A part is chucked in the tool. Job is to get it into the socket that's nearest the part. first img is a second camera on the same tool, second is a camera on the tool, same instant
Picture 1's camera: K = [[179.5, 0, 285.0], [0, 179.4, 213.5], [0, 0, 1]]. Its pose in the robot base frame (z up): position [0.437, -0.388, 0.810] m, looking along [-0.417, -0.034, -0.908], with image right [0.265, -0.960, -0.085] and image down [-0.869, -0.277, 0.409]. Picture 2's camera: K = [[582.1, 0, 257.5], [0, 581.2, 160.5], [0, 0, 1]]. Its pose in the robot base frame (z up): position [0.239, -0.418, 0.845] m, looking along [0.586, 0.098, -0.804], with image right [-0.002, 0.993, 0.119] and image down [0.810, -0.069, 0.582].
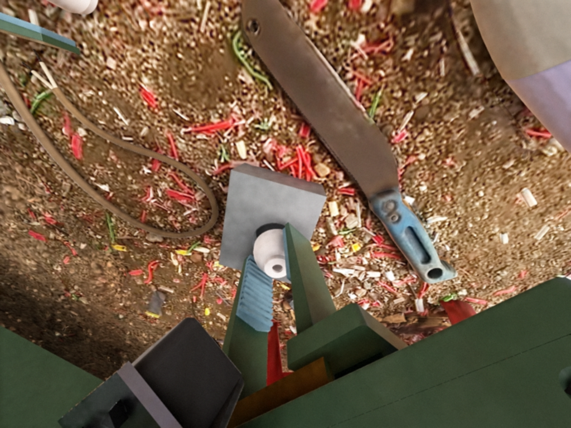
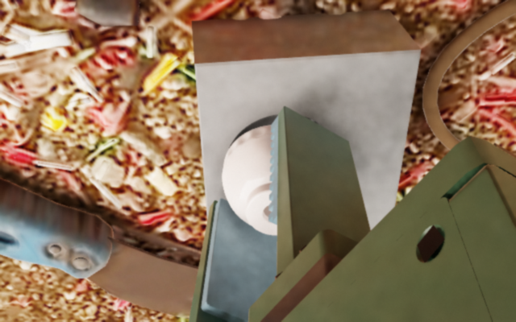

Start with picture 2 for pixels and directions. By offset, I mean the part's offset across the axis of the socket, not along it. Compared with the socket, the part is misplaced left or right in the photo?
Left

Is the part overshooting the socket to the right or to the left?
left

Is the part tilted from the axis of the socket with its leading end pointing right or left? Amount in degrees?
right, 9°

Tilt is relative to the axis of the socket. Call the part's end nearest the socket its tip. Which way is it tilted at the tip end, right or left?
right

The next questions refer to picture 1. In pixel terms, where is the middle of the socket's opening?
(274, 243)

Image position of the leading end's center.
(276, 247)

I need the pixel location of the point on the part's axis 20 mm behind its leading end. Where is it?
(277, 265)

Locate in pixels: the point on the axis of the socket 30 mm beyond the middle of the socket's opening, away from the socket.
(268, 269)

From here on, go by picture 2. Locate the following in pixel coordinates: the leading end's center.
(276, 169)

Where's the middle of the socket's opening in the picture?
(280, 161)

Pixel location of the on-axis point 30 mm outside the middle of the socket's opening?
(296, 220)

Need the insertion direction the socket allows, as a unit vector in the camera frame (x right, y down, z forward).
[-0.12, -0.58, 0.80]

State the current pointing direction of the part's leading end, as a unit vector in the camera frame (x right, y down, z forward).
[0.04, -0.57, 0.82]

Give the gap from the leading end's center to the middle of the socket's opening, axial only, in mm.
4.5 mm

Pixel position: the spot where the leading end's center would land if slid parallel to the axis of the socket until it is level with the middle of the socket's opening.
(274, 161)

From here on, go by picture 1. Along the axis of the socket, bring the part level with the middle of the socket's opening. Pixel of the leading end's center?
(277, 244)

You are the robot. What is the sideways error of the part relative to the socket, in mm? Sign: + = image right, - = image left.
+2.1 mm

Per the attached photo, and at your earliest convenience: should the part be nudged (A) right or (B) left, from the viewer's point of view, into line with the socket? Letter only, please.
B
